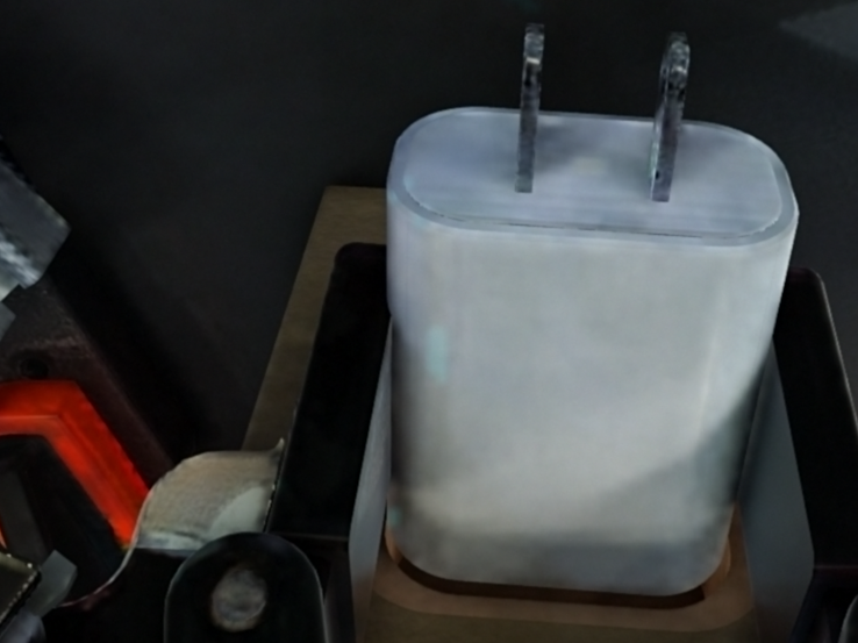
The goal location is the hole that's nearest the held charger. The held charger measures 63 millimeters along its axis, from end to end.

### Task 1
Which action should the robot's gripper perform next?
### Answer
It's lined up and straight, so guide it straight in.

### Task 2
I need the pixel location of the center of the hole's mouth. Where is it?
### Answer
[556, 516]

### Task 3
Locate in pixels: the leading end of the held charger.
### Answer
[554, 509]

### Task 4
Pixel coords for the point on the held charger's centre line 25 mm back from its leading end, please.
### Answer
[572, 346]

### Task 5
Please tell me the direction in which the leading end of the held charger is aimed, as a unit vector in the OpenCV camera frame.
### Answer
[-0.04, 0.85, 0.53]

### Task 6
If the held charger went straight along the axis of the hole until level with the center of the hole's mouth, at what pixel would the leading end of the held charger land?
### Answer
[554, 516]
